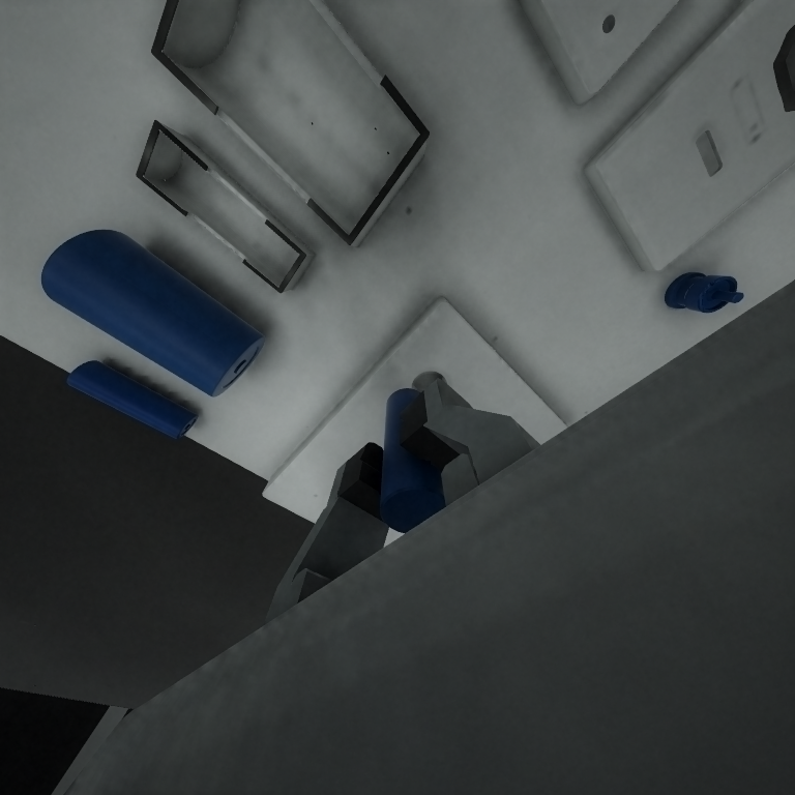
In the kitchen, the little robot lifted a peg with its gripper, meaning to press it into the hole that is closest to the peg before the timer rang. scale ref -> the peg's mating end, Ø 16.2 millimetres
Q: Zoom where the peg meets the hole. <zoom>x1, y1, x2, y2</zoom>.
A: <zoom>260, 290, 480, 510</zoom>
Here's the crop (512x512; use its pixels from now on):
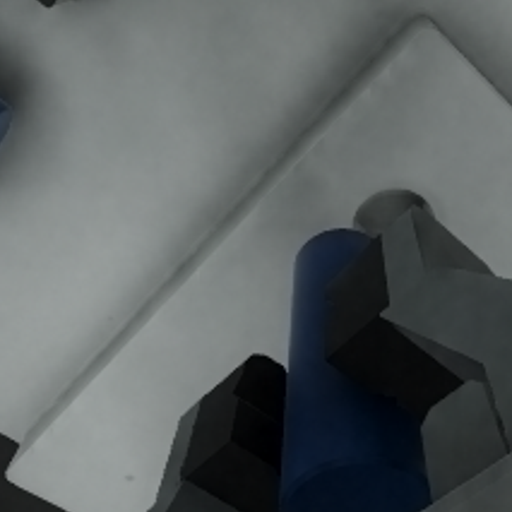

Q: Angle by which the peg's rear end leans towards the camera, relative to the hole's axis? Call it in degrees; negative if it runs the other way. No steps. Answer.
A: 0

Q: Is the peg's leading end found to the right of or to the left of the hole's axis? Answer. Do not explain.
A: left

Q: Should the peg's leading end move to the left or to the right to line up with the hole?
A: right

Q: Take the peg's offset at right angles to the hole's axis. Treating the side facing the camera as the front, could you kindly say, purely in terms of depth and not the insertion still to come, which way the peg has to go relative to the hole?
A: Toward the back

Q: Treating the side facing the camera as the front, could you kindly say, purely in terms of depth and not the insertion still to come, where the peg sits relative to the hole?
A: In front of it

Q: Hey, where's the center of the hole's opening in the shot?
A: (394, 227)

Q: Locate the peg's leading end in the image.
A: (341, 269)

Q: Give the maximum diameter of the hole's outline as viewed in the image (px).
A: 84 px

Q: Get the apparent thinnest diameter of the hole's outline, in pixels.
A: 73 px

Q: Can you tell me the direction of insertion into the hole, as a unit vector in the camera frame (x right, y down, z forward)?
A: [-0.01, -0.48, 0.88]

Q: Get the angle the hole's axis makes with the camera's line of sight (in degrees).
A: 27°

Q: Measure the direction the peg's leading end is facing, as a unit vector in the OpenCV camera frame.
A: [-0.01, -0.47, 0.88]

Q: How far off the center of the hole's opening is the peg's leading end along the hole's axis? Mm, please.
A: 20.9 mm

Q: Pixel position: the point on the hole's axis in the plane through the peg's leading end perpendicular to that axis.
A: (407, 281)

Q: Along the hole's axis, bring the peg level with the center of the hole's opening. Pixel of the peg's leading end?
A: (337, 217)

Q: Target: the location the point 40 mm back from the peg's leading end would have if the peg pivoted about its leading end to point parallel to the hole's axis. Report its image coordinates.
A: (353, 448)
